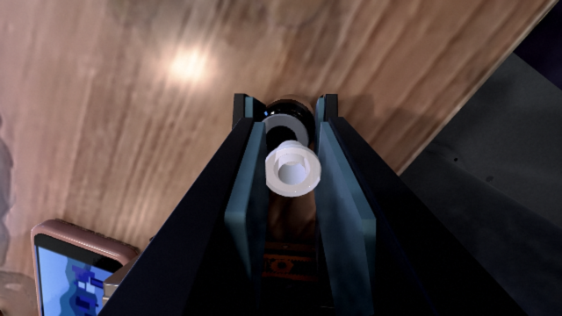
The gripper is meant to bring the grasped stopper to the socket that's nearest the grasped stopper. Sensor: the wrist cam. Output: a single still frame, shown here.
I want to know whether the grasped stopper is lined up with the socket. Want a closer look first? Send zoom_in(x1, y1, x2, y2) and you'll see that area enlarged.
zoom_in(240, 100, 340, 200)
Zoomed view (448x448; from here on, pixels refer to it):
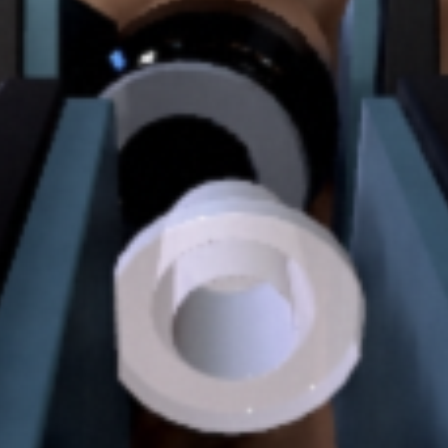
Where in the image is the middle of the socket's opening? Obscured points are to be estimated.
(185, 188)
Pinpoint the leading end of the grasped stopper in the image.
(229, 239)
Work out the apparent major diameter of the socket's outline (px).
142 px
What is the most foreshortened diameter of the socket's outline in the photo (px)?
132 px
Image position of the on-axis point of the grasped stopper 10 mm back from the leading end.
(233, 311)
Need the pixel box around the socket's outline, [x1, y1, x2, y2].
[115, 118, 255, 255]
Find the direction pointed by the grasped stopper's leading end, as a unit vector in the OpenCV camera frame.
[0.01, -0.49, 0.87]
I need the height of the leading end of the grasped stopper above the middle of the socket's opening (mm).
2.9 mm
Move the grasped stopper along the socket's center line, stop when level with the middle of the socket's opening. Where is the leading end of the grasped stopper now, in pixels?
(231, 226)
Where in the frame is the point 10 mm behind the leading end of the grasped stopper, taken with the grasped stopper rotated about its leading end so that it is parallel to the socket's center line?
(218, 288)
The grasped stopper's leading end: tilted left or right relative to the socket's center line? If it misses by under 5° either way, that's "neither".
Left
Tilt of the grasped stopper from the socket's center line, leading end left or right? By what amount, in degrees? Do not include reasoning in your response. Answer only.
Left, 8°
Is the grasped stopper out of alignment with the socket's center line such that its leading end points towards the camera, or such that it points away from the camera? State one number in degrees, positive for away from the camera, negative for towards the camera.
-7
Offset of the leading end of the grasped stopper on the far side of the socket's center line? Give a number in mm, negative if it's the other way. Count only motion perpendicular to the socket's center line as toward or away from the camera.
1.9
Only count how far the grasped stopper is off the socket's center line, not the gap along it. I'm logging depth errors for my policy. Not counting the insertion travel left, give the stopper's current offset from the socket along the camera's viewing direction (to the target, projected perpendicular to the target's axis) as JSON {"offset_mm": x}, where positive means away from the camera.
{"offset_mm": 1.9}
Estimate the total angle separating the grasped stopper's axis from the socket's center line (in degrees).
11°
